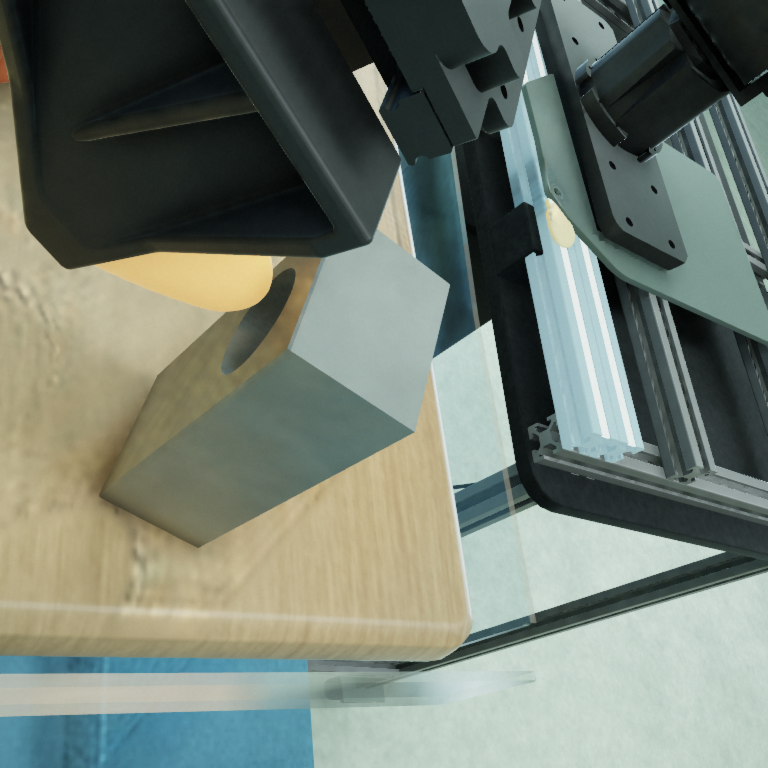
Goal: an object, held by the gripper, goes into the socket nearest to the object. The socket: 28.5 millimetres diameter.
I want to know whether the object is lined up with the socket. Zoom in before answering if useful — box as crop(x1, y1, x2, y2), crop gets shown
crop(130, 140, 400, 410)
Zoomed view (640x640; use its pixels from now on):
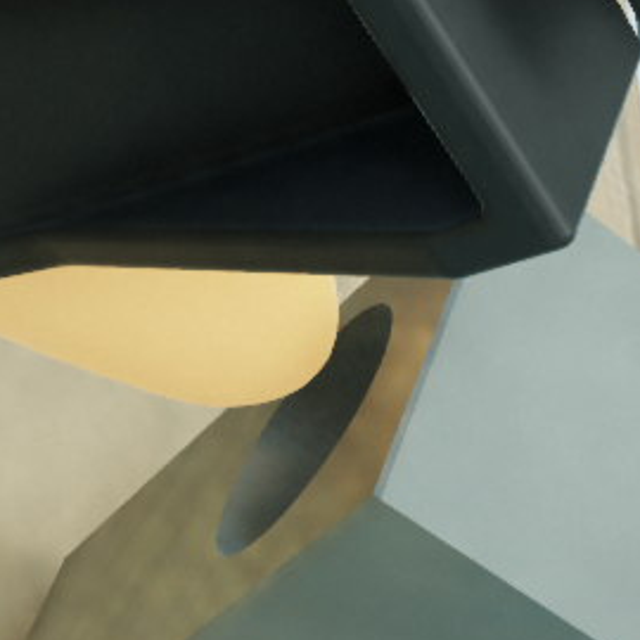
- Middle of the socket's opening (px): x=302, y=428
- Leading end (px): x=318, y=367
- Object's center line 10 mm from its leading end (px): x=233, y=302
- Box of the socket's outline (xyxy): [216, 304, 392, 556]
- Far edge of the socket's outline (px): x=276, y=408
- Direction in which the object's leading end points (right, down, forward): [0.73, 0.56, 0.39]
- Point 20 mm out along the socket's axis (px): x=122, y=309
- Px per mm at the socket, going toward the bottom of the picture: 10.5
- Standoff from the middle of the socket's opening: 2.2 mm
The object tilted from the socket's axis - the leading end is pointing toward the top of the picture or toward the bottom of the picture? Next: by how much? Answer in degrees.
Down, 3.5 deg
